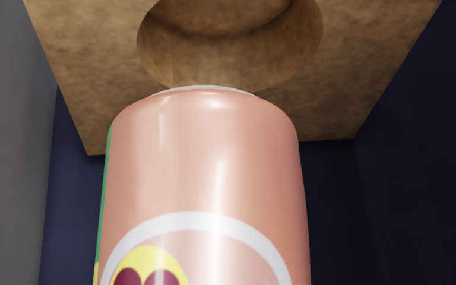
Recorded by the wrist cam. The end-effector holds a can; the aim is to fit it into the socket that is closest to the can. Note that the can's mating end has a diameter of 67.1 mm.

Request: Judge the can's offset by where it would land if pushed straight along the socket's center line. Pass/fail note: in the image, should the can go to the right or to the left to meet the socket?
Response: To the right

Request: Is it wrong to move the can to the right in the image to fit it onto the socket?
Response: No

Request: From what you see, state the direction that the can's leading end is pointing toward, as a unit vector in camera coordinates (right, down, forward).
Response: [-0.01, -0.92, 0.39]

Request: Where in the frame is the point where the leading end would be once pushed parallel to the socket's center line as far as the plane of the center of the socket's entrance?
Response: [198, 59]

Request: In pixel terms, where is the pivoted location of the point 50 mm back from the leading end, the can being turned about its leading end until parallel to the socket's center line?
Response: [219, 258]

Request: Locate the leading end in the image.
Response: [204, 120]

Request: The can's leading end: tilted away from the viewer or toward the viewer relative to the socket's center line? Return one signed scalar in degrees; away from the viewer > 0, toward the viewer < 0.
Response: -5

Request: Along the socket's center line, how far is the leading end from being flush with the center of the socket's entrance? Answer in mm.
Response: 27.8 mm

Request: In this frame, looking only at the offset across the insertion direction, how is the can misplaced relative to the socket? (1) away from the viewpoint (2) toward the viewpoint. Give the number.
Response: 1

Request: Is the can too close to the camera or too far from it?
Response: Too far

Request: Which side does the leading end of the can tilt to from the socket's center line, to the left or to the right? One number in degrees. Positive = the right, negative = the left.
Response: 6

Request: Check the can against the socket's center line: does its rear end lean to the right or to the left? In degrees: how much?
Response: left, 6°

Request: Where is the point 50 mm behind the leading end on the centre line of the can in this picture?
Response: [203, 262]

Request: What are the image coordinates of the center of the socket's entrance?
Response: [231, 45]

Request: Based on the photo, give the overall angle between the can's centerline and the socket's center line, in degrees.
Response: 8°
